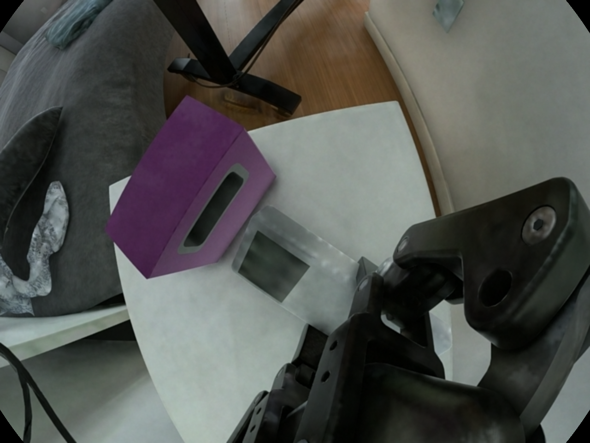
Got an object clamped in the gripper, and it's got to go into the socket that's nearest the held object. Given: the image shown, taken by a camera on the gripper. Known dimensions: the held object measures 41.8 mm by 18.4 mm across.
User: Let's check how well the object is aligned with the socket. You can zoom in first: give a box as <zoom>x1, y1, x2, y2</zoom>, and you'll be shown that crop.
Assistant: <zoom>130, 80, 390, 340</zoom>
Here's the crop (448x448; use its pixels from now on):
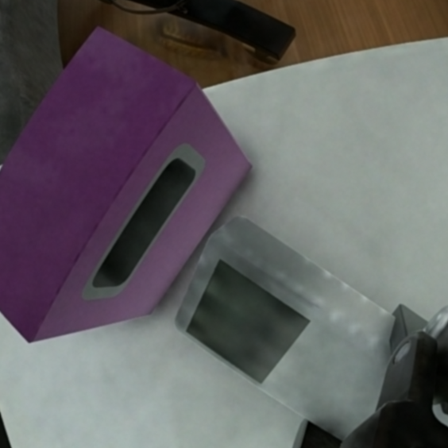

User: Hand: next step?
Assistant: Twist the object 33.2° clockwise, as seen from its tail end. Then slide it straight in.

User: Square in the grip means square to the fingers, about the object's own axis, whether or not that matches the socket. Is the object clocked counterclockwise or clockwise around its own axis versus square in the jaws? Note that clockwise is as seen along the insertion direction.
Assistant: counterclockwise
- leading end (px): x=200, y=271
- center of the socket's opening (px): x=145, y=226
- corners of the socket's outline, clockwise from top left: x=175, y=153, x=199, y=172, x=123, y=286, x=87, y=288
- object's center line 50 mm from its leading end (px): x=340, y=366
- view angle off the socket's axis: 66.8°

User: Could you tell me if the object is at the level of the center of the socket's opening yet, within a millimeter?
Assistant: no
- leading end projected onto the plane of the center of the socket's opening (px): x=144, y=227
